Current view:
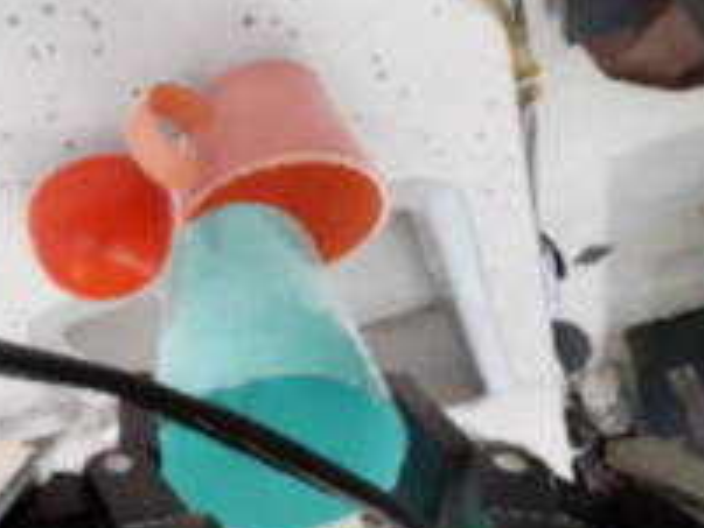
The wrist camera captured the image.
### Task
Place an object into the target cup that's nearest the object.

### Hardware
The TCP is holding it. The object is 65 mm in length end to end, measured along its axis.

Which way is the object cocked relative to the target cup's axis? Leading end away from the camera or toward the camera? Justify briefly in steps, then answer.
If it were straight, the object would be seen about 58° from end-on
It's seen about 37° from end-on
Its tail end leans 58 - 37 = 21° toward the camera, so its leading end points away from the camera
So: away
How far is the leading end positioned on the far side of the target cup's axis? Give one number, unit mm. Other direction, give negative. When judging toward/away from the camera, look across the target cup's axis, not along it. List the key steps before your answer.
Leading end at (239, 263), target cup at (281, 229)
Gap along the axis ≈ 14.7 mm
Pushed straight in, it lands at (231, 216)
Its miss has a component of 22.9 px toward the camera
Scale that way ≈ 2.13 px/mm
Offset = 22.9 / 2.13 = 10.8 mm
So: -10.8
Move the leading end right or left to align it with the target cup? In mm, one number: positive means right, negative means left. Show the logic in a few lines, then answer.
Leading end at (239, 263), target cup at (281, 229)
Gap along the axis ≈ 14.7 mm
Pushed straight in, it lands at (231, 216)
Its miss has a component of 46.8 px left
Scale that way ≈ 3.8 px/mm
Offset = 46.8 / 3.8 = 12.3 mm
So: 12.3
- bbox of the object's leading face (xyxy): [167, 201, 313, 318]
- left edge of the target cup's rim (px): (184, 250)
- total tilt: 21°
